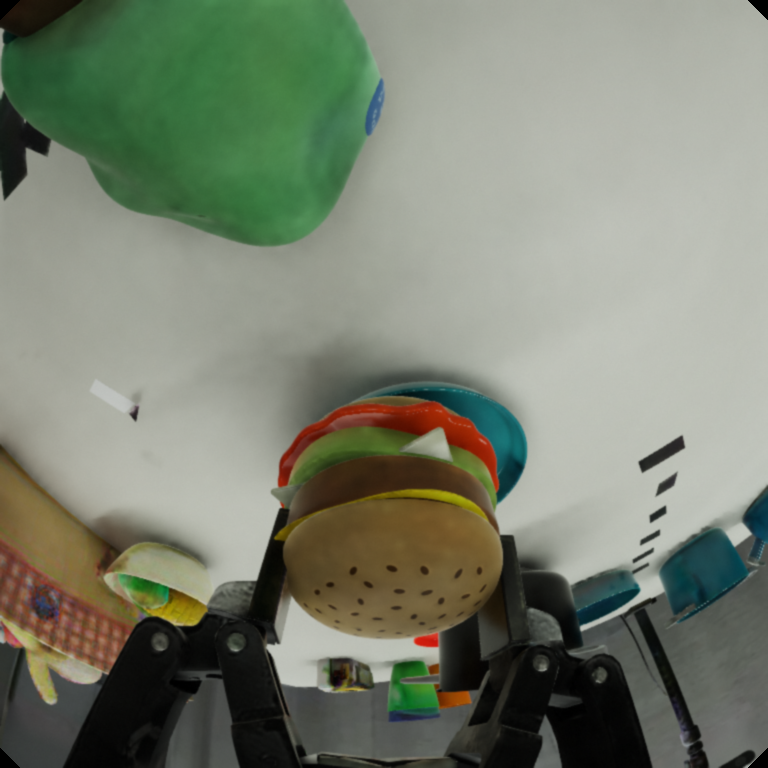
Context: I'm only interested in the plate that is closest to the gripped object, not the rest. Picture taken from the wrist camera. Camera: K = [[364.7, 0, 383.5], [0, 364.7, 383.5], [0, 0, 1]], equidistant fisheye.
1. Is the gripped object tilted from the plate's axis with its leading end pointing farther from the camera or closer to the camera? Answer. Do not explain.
Farther
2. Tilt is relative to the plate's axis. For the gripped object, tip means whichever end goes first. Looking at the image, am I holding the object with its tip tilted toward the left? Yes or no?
No
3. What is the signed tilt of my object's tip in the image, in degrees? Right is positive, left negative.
2°
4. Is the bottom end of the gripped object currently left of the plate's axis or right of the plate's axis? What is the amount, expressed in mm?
10.0 mm left
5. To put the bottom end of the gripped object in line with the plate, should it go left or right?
Right
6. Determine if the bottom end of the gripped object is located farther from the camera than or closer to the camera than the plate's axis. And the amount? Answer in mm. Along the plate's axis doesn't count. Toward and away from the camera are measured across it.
18.8 mm closer
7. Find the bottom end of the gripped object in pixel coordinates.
[391, 468]
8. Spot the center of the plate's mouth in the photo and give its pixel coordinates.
[417, 480]
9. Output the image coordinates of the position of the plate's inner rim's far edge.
[422, 535]
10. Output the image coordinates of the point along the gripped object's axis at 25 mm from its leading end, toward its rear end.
[393, 521]
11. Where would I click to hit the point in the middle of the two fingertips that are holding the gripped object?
[394, 529]
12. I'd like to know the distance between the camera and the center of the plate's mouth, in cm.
15.9 cm
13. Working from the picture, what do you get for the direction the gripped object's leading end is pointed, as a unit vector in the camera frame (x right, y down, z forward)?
[-0.01, -0.53, 0.85]
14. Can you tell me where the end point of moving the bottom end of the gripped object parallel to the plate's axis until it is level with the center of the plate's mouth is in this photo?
[389, 454]
